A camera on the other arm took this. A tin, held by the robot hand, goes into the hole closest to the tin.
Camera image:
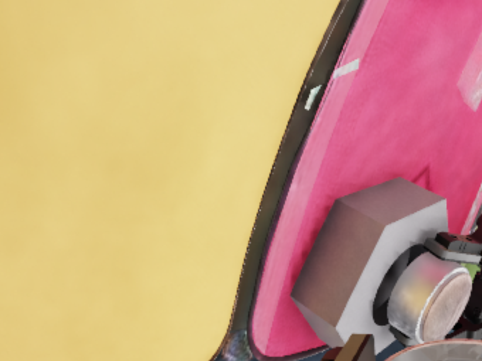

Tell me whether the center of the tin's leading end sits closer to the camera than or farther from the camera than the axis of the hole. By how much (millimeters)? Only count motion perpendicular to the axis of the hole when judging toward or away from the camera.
Hard to tell from this view: probably between 5.0 mm closer and 6.0 mm farther. A closer look or another angle would help.

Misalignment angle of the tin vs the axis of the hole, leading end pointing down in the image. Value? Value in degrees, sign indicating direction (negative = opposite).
-1

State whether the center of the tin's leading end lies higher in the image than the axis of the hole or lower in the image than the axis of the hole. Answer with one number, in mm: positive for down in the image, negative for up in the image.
-2.6

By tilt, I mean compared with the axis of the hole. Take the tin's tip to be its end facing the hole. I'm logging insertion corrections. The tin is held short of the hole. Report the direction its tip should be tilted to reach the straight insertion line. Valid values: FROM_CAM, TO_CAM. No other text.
TO_CAM

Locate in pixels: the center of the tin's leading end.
(415,289)

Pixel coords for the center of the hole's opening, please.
(401,285)

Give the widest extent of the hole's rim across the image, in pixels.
93

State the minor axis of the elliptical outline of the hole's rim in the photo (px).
37

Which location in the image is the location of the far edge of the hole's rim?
(416,294)

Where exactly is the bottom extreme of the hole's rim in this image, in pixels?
(378,325)

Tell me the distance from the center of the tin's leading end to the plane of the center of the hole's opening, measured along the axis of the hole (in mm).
9.8

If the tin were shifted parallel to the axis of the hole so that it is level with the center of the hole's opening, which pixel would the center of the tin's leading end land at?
(404,282)

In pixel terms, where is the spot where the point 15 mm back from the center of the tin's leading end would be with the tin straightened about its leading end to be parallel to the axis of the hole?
(433,299)

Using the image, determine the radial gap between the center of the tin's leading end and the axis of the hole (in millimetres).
2.7
